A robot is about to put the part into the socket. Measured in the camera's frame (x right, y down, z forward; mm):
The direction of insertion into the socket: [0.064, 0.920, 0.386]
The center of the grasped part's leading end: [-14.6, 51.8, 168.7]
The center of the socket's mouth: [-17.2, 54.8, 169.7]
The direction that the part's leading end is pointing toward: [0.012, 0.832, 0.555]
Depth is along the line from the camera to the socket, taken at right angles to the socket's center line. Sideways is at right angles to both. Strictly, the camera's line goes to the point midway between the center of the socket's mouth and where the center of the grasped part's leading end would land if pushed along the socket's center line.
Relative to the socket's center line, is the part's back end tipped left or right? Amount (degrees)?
right, 1°
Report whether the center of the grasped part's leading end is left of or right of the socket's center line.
right
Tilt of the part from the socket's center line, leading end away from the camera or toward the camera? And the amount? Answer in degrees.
away, 11°
